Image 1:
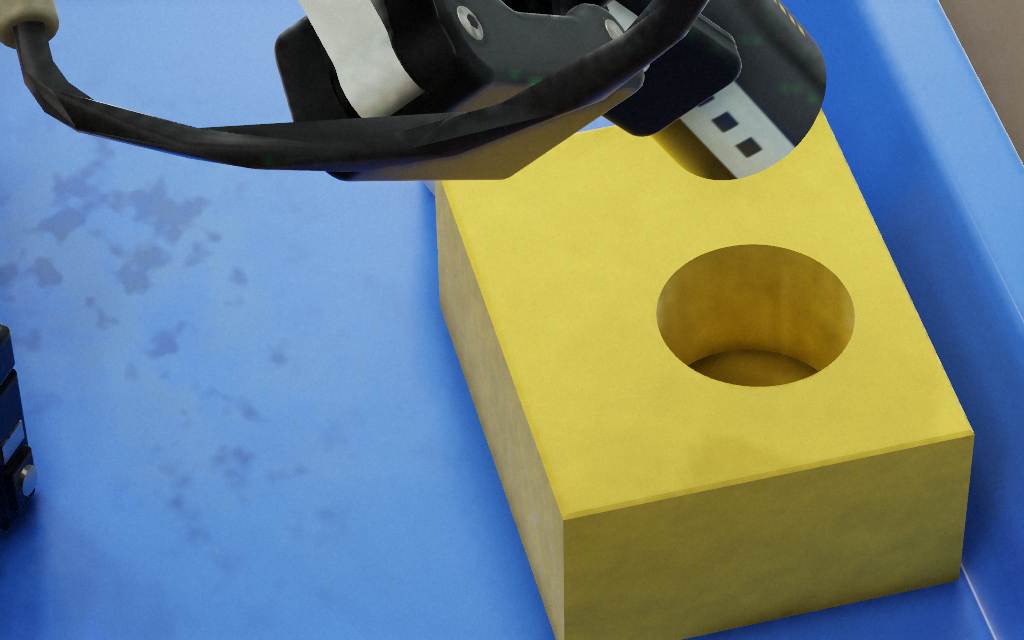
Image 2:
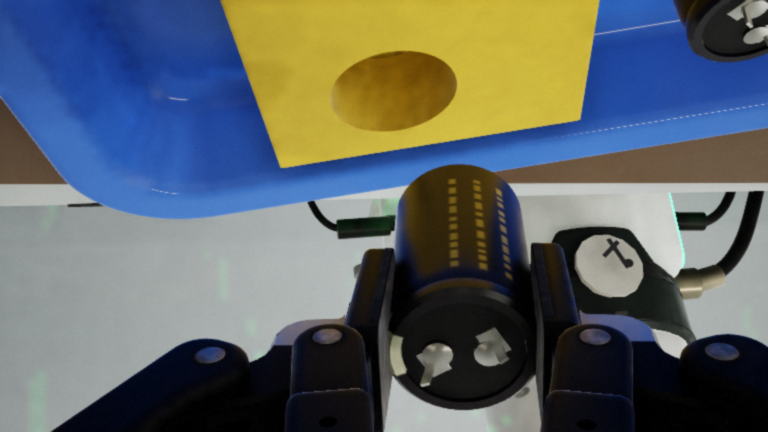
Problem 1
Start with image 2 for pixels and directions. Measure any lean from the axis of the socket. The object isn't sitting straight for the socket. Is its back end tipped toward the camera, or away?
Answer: Toward
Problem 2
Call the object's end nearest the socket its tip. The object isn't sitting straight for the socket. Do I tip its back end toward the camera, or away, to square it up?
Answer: Away
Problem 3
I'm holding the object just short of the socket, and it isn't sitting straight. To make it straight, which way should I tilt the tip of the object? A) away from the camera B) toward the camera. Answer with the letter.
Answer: B
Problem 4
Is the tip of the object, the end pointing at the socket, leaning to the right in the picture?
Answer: Yes
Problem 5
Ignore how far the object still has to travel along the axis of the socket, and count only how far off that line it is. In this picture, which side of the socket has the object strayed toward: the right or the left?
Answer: It has strayed toward the right.
